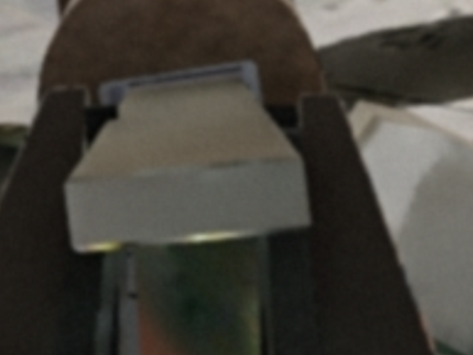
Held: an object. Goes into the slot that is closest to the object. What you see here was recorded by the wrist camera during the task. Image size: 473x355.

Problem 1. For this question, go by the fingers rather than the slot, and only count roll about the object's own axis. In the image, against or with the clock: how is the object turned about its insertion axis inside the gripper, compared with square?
against the clock
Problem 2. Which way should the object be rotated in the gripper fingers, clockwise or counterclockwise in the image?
Clockwise
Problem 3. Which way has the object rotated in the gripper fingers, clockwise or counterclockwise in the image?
Counterclockwise
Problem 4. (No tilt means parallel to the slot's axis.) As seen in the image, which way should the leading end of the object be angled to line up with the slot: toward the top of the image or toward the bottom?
top
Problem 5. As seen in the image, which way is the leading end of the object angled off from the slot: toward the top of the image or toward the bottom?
bottom
